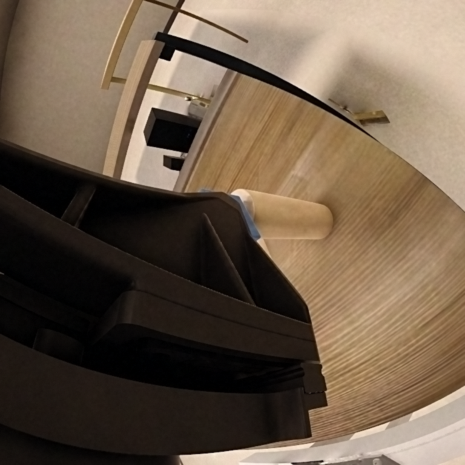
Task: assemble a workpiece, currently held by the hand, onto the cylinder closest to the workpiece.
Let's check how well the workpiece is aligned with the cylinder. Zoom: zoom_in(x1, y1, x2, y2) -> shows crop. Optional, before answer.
zoom_in(160, 140, 320, 300)
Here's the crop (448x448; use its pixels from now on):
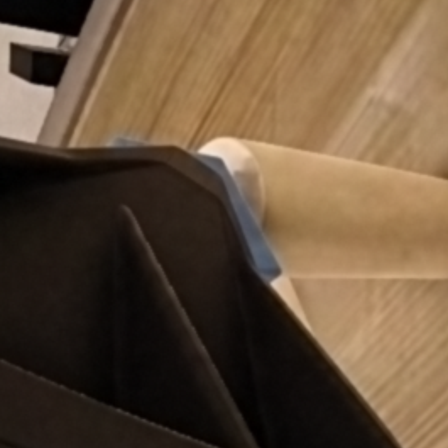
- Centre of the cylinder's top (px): [215, 206]
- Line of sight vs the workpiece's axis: 38°
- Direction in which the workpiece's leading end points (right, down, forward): [0.61, 0.01, 0.79]
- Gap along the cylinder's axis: 8 mm
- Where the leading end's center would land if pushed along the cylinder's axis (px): [229, 255]
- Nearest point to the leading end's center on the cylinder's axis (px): [186, 203]
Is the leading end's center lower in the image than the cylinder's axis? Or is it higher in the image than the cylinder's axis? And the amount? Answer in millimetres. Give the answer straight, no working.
Lower, 10 mm
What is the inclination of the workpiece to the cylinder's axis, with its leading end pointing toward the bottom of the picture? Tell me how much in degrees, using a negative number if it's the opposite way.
1
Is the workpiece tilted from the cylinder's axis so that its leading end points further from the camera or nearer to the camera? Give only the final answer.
Further
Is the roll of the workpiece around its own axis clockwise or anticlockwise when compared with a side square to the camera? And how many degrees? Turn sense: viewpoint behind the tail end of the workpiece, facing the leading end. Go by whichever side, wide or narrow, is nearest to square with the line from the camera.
Anticlockwise, 34°
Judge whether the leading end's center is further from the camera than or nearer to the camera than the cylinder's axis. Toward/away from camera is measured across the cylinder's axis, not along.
Nearer
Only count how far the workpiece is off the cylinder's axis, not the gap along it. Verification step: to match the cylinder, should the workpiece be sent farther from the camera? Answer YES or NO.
YES
